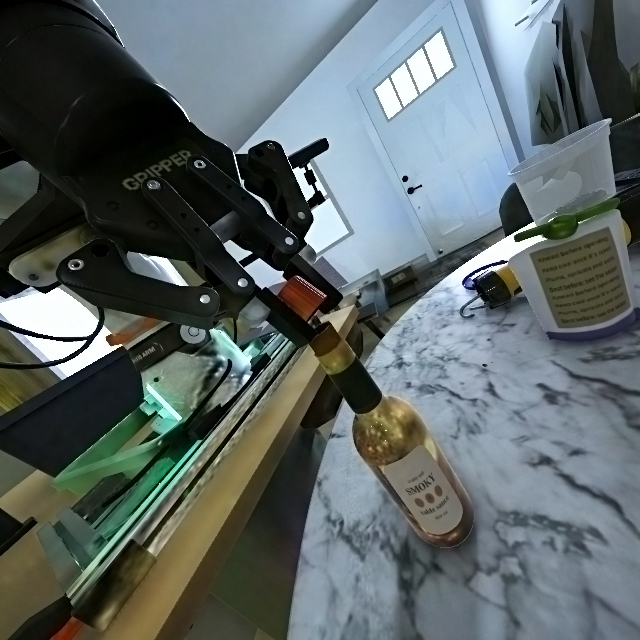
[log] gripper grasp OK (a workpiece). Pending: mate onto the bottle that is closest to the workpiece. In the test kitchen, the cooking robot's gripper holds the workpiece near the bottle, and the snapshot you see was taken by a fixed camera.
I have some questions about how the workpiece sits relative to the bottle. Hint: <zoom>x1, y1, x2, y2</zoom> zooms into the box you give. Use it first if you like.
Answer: <zoom>260, 270, 370, 380</zoom>
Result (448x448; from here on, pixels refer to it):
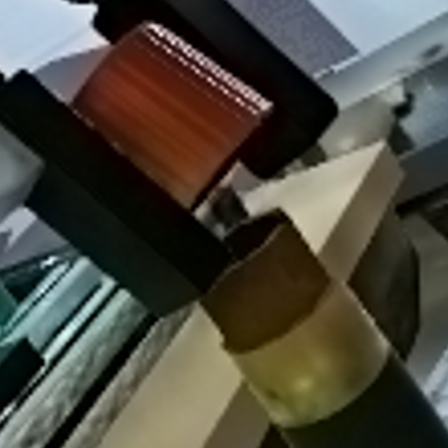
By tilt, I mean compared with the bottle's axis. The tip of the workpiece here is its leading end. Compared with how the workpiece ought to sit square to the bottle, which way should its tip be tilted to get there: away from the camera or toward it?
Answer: Away from the camera
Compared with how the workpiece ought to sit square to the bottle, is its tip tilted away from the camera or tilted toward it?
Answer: Toward it
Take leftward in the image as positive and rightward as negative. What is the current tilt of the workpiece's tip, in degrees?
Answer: -16.7°
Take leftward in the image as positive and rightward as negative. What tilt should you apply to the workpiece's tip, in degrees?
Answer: 16.7°
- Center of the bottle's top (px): (234, 246)
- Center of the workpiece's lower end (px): (222, 172)
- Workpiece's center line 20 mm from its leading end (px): (110, 83)
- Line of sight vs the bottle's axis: 73.5°
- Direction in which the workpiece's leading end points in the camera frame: [0.78, 0.63, -0.03]
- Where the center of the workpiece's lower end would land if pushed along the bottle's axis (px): (264, 235)
